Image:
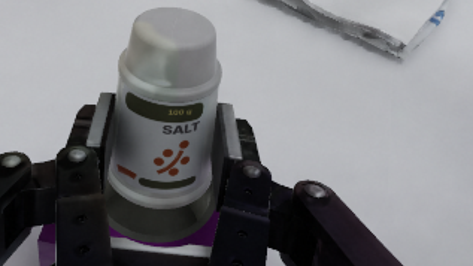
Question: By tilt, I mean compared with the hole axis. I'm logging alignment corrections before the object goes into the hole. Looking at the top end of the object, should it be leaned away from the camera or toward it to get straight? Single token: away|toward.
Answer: toward
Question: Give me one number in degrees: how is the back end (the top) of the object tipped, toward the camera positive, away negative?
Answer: -7°
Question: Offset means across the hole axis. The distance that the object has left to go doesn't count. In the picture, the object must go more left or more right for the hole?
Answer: More left
